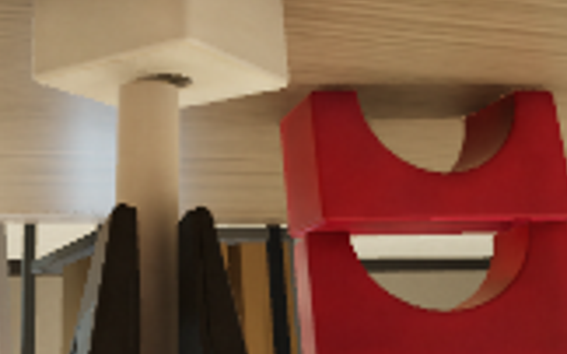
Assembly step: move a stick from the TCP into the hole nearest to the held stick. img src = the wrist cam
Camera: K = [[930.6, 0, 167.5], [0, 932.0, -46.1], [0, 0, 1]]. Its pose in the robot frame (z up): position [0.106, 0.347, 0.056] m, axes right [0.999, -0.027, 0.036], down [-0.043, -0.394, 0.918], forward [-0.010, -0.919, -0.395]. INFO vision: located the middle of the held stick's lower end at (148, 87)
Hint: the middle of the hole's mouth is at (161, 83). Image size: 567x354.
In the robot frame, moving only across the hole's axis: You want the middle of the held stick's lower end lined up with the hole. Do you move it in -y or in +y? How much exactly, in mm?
-y, 6 mm

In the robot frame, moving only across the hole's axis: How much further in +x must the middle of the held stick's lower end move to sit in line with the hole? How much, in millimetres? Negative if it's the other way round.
+2

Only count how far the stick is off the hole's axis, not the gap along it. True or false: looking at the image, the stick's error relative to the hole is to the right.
False

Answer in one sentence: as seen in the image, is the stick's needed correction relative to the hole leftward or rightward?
Its needed correction is rightward.

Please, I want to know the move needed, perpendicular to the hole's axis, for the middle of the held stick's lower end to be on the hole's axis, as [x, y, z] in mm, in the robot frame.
[1.7, -5.9, 0.0]

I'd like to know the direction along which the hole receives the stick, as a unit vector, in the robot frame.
[0.00, 0.00, -1.00]

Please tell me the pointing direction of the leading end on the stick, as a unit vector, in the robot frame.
[0.04, 0.00, -1.00]

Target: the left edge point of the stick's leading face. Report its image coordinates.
(117, 87)

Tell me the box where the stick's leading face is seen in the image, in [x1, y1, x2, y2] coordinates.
[117, 79, 178, 95]

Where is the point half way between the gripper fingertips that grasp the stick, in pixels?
(156, 220)

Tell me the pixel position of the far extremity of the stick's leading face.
(148, 95)

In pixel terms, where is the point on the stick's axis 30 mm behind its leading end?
(146, 306)

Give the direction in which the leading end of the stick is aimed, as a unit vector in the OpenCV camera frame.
[0.00, -0.92, 0.39]

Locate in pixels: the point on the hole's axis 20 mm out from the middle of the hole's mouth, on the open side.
(165, 218)

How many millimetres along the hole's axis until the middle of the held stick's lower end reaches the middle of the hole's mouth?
2 mm

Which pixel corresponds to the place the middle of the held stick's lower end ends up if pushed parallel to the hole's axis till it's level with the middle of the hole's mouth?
(147, 73)
